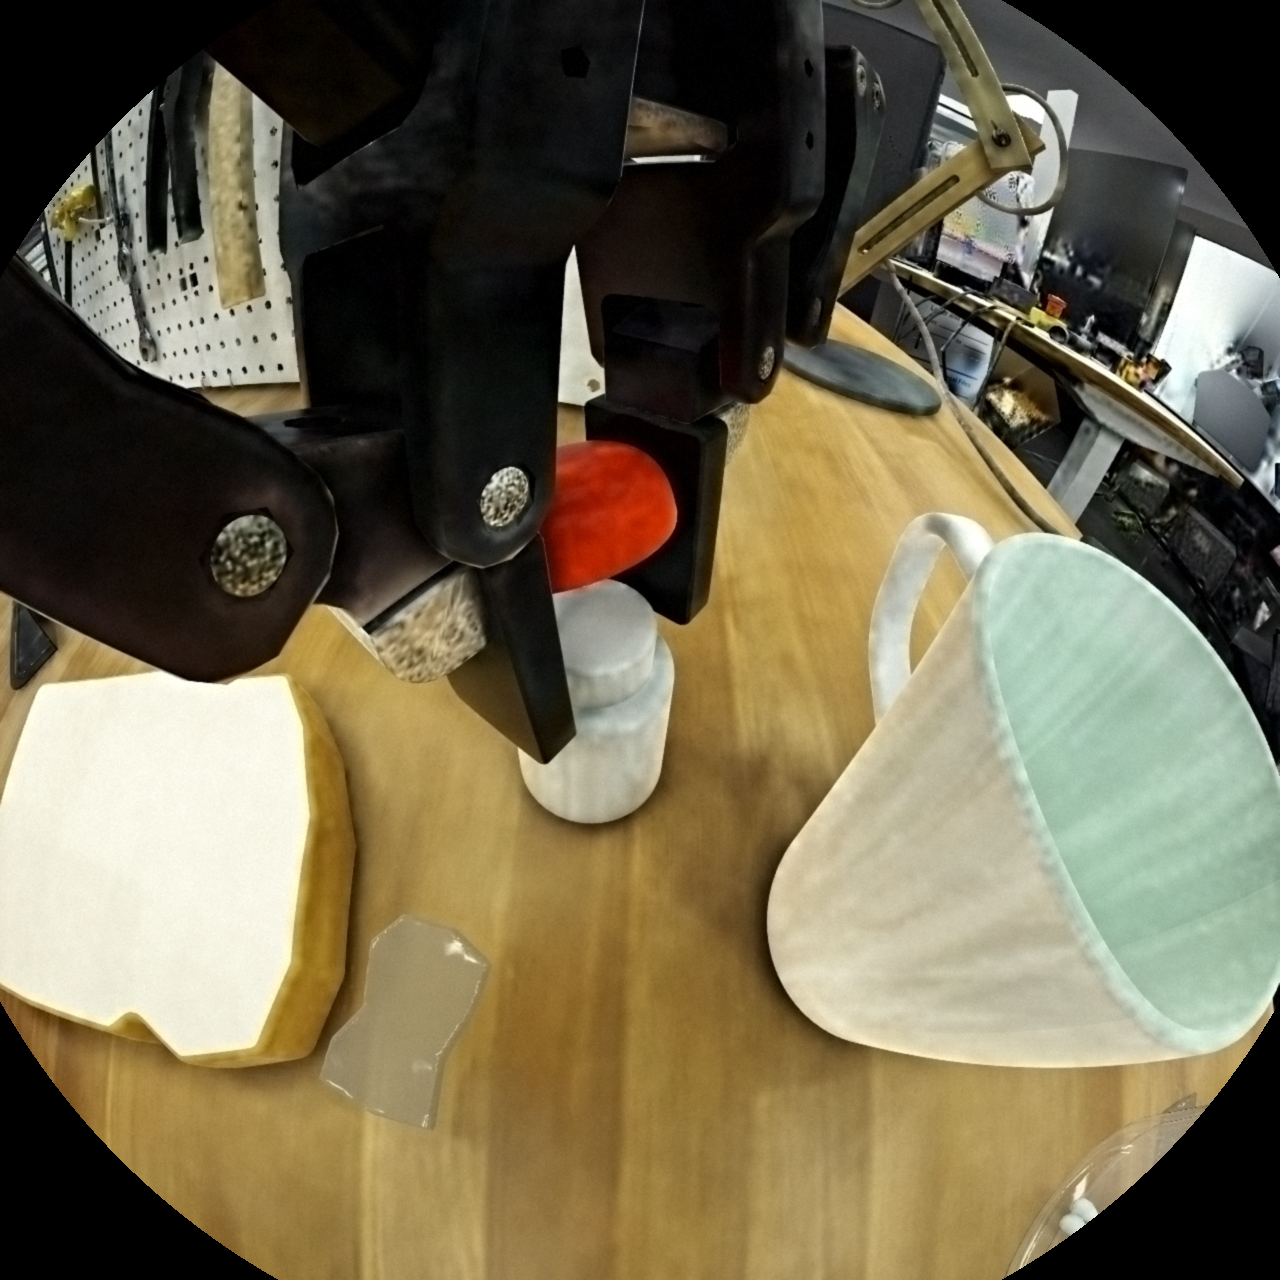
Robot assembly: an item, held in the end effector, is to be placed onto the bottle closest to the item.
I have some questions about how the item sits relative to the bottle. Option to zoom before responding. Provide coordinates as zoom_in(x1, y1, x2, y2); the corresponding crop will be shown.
zoom_in(390, 400, 720, 730)
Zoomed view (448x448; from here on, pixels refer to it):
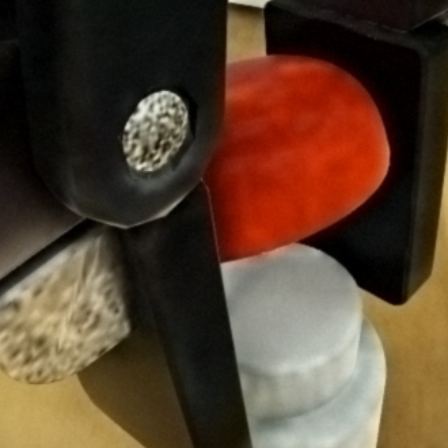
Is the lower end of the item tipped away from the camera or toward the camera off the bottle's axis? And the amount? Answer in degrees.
toward, 13 degrees
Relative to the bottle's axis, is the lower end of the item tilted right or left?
right
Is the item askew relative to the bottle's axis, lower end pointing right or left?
right
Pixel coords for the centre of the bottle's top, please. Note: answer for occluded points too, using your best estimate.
[274, 298]
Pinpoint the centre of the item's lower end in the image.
[249, 186]
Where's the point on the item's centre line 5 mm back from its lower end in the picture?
[235, 143]
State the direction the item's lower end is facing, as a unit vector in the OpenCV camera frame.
[0.20, 0.77, 0.61]
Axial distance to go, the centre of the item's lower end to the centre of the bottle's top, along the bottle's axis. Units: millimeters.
17.2 mm
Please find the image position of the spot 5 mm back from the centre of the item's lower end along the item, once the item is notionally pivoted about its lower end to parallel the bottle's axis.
[248, 147]
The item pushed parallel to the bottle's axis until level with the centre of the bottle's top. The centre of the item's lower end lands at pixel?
[250, 298]
